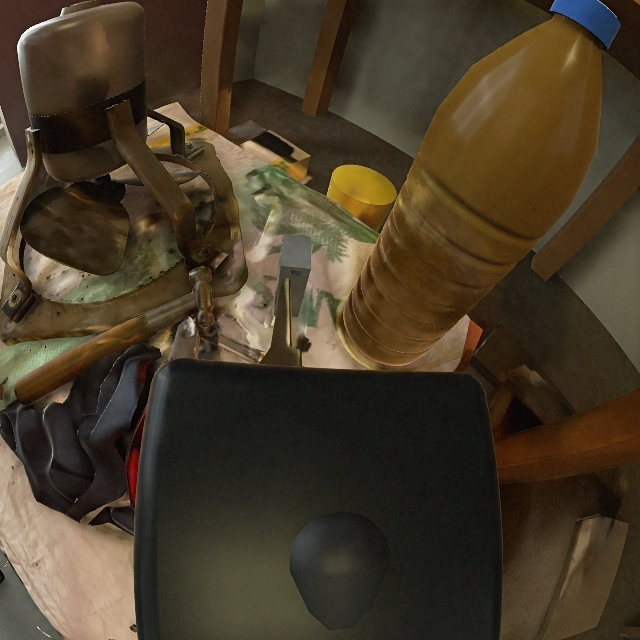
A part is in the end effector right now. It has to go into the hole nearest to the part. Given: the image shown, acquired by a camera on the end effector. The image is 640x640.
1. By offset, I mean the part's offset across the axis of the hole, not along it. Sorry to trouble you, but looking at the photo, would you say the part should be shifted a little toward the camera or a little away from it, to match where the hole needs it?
away

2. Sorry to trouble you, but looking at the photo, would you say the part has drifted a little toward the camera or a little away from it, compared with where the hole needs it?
toward

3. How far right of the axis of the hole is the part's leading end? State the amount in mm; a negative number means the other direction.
-6.6

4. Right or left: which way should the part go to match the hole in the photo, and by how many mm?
Right, 6.6 mm
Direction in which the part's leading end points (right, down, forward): [0.00, -0.87, 0.49]
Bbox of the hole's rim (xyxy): [290, 270, 302, 276]
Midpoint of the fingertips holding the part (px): [281, 556]

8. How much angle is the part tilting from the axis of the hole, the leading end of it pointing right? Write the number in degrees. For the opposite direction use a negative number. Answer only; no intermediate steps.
1
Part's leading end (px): [286, 280]
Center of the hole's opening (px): [296, 273]
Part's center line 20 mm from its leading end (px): [284, 305]

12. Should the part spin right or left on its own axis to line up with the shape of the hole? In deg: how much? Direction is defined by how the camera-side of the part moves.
Hard to tell from this view: somewhere between 4 degrees left and 35 degrees right. I'd look again from closer, or from another side.
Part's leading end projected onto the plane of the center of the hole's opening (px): [287, 266]
